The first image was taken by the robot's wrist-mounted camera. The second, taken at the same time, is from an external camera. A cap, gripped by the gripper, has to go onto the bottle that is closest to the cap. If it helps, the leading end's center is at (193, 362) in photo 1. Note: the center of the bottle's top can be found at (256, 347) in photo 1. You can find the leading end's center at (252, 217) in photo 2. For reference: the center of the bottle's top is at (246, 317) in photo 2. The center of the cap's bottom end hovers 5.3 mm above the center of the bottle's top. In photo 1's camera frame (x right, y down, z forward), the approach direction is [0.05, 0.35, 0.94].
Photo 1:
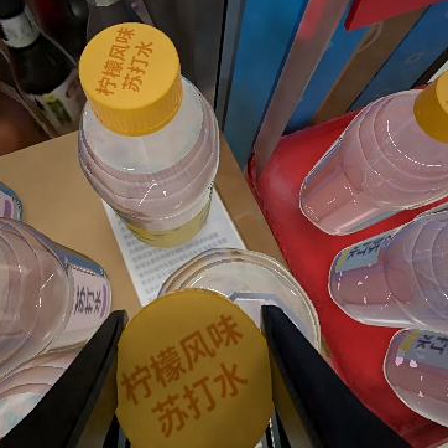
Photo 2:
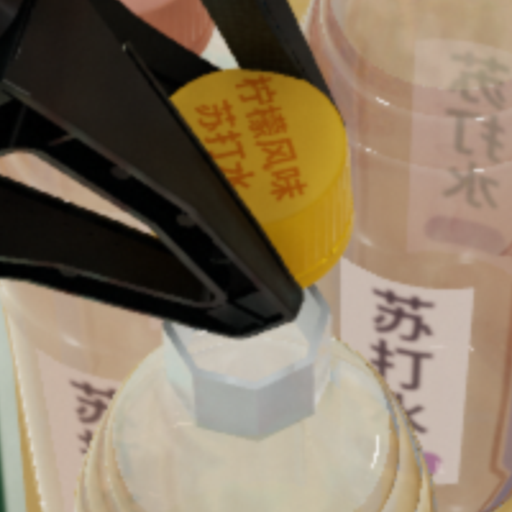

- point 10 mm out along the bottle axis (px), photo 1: (262, 352)
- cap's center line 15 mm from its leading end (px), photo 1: (192, 374)
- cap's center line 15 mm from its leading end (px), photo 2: (247, 158)
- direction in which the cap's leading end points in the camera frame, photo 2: [-0.01, 0.53, 0.85]
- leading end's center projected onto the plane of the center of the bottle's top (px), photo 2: (253, 236)
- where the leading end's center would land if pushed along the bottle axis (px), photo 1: (193, 359)

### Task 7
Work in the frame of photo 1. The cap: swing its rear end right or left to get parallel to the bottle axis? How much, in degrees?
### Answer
right, 1°

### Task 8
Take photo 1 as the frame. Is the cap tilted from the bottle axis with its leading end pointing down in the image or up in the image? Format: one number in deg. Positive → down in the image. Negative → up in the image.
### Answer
-1

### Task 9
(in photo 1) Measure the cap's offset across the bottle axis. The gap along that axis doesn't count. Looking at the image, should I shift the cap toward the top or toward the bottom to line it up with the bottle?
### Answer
Shift it toward the top of the image.

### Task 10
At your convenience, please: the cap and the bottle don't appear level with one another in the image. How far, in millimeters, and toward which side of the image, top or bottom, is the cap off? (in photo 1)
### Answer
Toward the bottom, 3 mm

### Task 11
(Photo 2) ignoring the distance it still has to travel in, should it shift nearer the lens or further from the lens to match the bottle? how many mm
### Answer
nearer the lens, 15 mm

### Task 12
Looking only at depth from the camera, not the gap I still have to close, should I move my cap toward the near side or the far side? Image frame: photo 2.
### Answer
Toward the near side.

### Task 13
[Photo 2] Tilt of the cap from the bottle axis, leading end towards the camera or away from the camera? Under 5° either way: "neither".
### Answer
neither
